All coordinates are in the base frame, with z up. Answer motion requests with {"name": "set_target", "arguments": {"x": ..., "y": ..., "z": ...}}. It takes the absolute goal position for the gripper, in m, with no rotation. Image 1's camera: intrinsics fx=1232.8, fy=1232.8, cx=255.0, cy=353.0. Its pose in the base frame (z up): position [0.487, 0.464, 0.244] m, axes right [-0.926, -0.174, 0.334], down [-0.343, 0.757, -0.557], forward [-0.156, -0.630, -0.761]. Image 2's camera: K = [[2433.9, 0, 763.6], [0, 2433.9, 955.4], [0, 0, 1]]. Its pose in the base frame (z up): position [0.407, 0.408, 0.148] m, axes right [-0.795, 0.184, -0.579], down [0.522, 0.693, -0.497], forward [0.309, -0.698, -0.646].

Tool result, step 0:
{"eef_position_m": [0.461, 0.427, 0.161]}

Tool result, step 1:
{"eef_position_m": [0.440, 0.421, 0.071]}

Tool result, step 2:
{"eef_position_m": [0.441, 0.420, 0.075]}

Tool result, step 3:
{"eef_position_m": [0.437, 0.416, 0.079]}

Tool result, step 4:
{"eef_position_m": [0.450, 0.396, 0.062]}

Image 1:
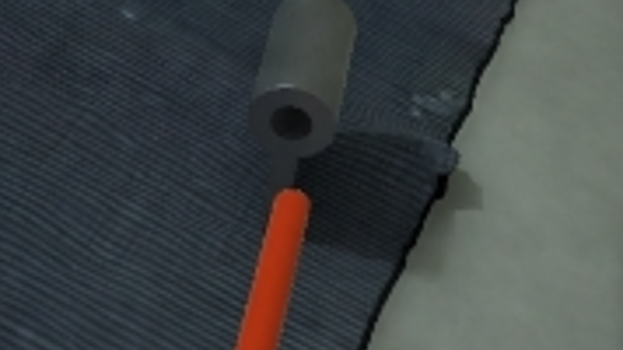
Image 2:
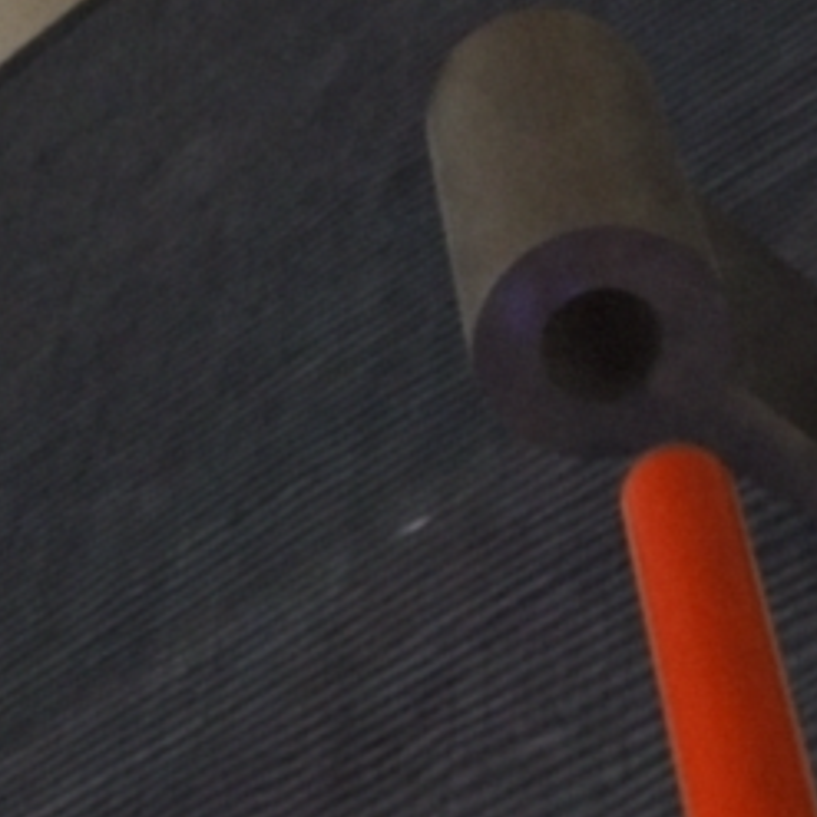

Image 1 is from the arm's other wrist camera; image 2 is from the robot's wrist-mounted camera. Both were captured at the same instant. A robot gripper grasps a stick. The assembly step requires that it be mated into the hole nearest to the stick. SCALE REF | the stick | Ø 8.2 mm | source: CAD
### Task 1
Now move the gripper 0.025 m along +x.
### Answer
{"name": "set_target", "arguments": {"x": 0.475, "y": 0.396, "z": 0.062}}
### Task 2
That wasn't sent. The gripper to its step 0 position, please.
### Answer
{"name": "set_target", "arguments": {"x": 0.461, "y": 0.427, "z": 0.161}}
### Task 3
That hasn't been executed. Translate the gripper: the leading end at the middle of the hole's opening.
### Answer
{"name": "set_target", "arguments": {"x": 0.454, "y": 0.368, "z": 0.059}}
